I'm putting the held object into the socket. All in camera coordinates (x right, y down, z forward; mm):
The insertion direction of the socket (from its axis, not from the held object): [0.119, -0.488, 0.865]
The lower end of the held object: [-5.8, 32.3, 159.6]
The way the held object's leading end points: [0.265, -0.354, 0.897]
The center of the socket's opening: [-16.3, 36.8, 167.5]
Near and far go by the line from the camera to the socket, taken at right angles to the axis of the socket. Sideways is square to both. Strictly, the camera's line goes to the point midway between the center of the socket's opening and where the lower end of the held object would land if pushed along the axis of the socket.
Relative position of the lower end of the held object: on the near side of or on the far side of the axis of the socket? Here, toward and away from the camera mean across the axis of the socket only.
near side
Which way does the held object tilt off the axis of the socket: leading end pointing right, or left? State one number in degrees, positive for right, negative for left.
10.2
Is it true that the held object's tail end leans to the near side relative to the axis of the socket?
yes
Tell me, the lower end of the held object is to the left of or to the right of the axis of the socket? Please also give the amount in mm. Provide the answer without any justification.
right, 9 mm
